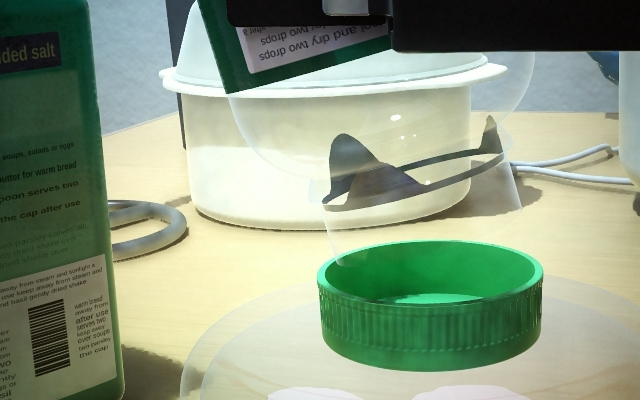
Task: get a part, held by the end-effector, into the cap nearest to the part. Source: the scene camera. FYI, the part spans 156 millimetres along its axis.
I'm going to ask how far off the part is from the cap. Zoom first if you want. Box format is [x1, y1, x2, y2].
[250, 0, 630, 380]
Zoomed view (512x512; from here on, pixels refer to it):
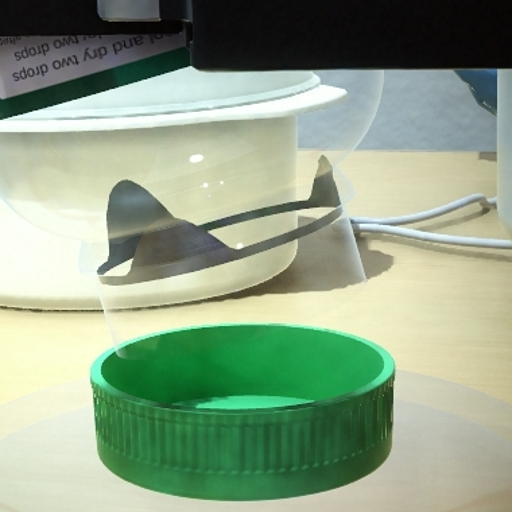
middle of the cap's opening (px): [241, 365]
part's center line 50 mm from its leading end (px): [168, 68]
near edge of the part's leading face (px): [239, 343]
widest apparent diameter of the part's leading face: 260 px
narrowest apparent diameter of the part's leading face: 48 px
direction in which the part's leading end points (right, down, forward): [0.29, 0.95, 0.13]
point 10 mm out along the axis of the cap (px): [239, 316]
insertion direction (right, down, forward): [0.05, 0.97, 0.22]
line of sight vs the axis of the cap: 74 degrees
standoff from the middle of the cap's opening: 10.1 mm
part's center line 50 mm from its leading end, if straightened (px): [232, 58]
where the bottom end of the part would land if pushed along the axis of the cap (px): [242, 366]
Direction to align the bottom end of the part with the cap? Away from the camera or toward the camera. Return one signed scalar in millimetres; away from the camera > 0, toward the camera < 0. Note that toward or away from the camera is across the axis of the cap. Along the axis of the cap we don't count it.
0.1
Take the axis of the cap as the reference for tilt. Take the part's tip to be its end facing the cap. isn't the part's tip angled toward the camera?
yes
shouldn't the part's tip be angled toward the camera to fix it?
no
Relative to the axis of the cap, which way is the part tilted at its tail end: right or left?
left
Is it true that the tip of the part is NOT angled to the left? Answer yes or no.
yes
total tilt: 14 degrees
